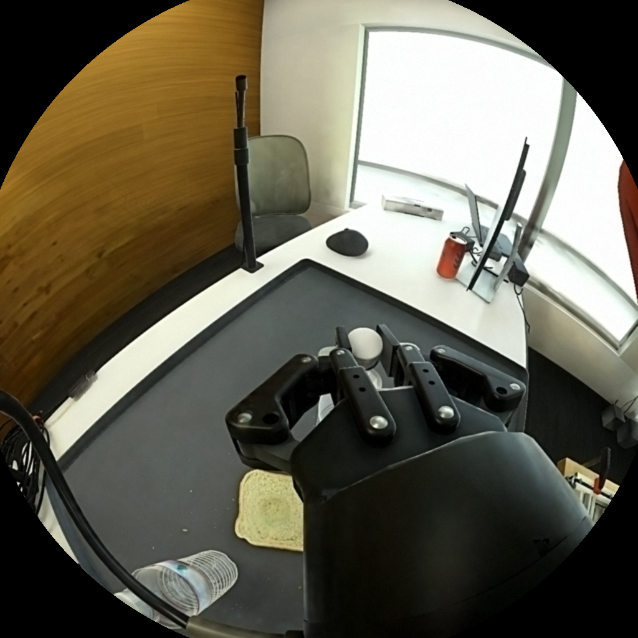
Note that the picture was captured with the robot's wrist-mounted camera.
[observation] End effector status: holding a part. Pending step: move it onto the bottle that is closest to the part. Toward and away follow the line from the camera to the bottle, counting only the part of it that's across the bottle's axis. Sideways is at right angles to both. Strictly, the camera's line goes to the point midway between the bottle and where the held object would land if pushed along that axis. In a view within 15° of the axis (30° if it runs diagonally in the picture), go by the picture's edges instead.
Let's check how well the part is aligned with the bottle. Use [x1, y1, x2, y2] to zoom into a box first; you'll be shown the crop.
[310, 320, 410, 420]
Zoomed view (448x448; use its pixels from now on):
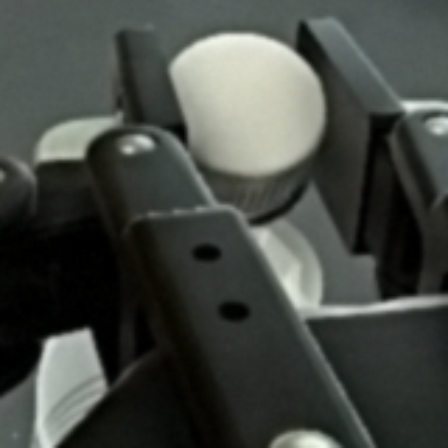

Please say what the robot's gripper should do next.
Tilt the part's rear end 8° farther from the camera, pivoting on its leading end. Move the part 8.3 mm right and 12.8 mm closer to the camera. Then guide it straight on.

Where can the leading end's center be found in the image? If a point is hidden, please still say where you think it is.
(229, 153)

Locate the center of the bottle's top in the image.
(240, 276)

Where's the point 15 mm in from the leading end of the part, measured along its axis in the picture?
(243, 105)

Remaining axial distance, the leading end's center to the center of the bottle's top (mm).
13.5 mm

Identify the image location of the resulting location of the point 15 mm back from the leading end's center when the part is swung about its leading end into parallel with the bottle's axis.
(247, 95)

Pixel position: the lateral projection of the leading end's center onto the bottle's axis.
(257, 233)

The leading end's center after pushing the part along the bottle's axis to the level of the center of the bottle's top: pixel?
(215, 200)
